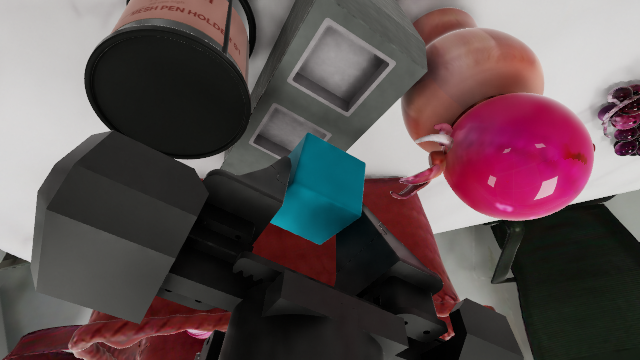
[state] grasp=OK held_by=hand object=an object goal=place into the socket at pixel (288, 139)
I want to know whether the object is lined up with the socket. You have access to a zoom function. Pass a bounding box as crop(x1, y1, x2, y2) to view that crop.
crop(140, 0, 460, 320)
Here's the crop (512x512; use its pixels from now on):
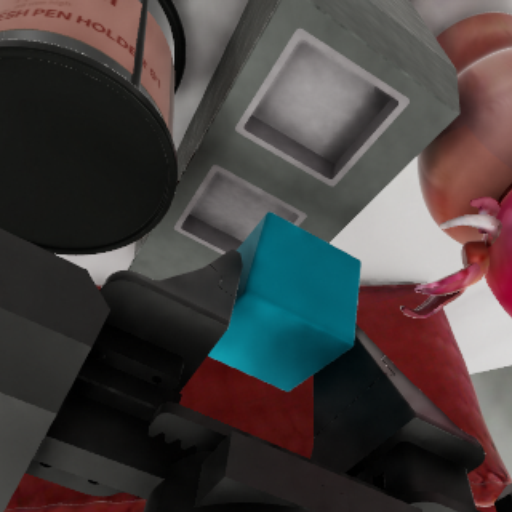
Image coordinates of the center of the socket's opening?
(237, 222)
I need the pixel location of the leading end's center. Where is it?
(287, 265)
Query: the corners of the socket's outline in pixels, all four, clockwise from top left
(218, 167), (299, 216), (253, 268), (180, 227)
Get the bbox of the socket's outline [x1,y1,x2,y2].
[180, 167, 299, 268]
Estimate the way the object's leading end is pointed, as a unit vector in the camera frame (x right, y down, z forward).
[0.18, -0.73, 0.66]
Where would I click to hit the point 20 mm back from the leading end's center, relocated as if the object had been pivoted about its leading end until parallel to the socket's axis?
(277, 303)
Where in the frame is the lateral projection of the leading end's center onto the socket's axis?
(215, 280)
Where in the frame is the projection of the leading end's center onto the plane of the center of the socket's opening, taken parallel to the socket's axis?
(303, 205)
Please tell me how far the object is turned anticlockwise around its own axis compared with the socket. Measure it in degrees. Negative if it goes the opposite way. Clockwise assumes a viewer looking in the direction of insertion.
0
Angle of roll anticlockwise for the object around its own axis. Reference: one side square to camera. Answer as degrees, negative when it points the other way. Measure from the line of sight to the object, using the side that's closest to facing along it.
-21
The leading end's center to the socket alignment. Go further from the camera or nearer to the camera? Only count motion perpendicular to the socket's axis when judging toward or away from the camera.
further
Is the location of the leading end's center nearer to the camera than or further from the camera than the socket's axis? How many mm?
22.4 mm nearer
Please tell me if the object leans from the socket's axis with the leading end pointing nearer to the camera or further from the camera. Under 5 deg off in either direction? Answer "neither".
neither
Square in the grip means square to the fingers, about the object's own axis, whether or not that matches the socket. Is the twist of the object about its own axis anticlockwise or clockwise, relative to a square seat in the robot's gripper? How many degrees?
0 deg
